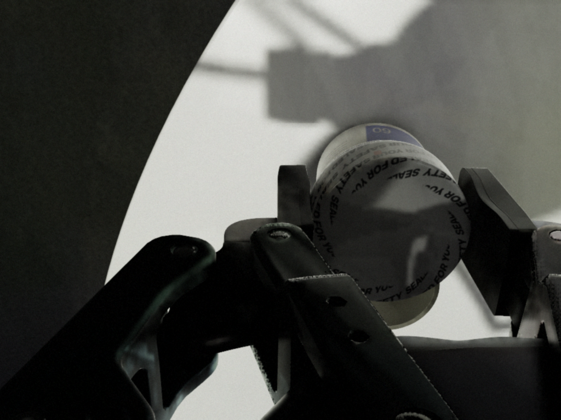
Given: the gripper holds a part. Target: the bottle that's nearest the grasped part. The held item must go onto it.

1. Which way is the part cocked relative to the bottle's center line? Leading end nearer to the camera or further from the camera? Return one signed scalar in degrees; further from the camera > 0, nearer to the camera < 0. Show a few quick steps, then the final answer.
Leading end at (379, 204)
10 mm back along its center line: (385, 221)
If it were straight, that would be at (381, 222)
The difference has a component of 0.9 px nearer to the camera
At about 3.44 px/mm, that's 0.9 / 3.44 = 0.3 mm
Its rear end leans asin(0.3 / 10) = 2° that way, so its leading end points further from the camera
Answer: 2

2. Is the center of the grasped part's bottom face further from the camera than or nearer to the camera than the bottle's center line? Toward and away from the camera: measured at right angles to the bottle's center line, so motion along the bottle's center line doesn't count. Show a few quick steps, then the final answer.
Leading end at (379, 204), bottle at (384, 286)
Gap along the axis ≈ 7.6 mm
Pushed straight on, it lands at (378, 192)
Its miss has a component of 94.2 px nearer to the camera
Scale that way ≈ 2.98 px/mm
Offset = 94.2 / 2.98 = 31.6 mm
Answer: nearer

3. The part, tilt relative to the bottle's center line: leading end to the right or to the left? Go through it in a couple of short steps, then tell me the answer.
Leading end at (379, 204)
10 mm back along its center line: (385, 221)
If it were straight, that would be at (381, 222)
The difference has a component of 4.3 px to the right
At about 3.97 px/mm, that's 4.3 / 3.97 = 1.1 mm
Its rear end leans asin(1.1 / 10) = 6° that way, so its leading end points to the left
Answer: left

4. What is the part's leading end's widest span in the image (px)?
139 px

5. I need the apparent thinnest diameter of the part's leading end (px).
123 px

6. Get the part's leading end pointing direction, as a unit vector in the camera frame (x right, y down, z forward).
[-0.02, -0.42, 0.91]

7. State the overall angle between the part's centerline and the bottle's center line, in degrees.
6 degrees
